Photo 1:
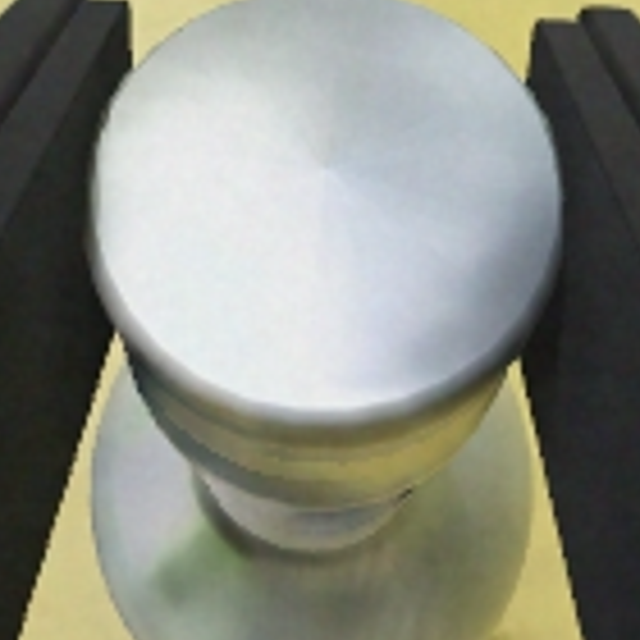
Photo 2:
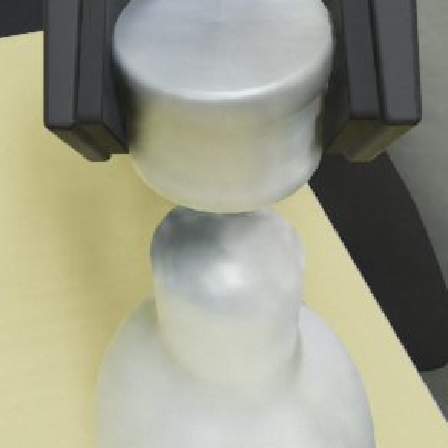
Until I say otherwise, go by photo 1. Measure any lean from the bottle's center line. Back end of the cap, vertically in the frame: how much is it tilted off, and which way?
4.7°, up
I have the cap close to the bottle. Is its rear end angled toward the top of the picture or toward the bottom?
Top
